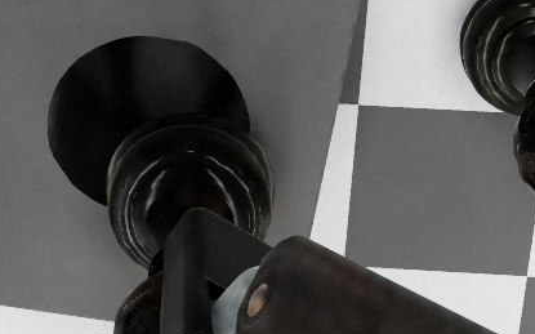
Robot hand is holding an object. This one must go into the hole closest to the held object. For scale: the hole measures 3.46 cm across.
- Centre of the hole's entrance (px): (149, 128)
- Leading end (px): (191, 185)
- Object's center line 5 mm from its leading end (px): (190, 200)
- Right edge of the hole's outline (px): (252, 136)
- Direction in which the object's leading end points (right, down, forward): [0.06, -0.38, 0.92]
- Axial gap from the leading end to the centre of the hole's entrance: 3.7 mm
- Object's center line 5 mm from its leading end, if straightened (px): (190, 200)
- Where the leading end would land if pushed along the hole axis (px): (191, 174)
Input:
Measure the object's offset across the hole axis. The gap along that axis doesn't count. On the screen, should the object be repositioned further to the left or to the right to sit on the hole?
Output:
It should be repositioned further to the left.
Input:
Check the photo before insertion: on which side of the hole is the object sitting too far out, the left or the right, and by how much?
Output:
The right, 7.8 mm
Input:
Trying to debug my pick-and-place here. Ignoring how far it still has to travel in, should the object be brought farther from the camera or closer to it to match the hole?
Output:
Closer
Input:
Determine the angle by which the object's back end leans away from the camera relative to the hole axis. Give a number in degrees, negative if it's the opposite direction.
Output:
0
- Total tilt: 0 deg
